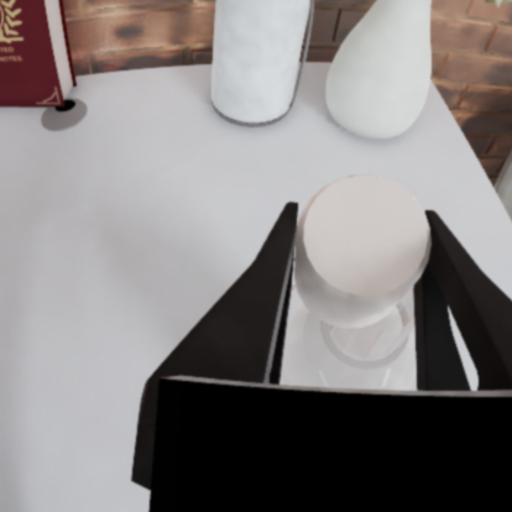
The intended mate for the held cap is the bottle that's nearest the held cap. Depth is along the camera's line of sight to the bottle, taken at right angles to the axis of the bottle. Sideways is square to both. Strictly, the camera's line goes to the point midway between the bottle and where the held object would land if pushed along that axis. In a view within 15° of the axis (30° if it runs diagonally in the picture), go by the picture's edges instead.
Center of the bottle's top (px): (384, 291)
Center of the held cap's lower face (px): (351, 269)
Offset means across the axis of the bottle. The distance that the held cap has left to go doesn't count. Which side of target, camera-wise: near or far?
Near.
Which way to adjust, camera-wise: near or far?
Far.
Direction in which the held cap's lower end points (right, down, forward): [-0.17, 0.35, 0.92]
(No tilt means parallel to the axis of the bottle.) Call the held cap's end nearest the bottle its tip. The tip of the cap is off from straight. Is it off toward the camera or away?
away
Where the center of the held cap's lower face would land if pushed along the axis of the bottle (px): (341, 294)
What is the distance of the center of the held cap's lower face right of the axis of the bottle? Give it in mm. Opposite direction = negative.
-12.9
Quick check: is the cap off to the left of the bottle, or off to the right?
It's off to the left.
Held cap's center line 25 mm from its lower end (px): (364, 239)
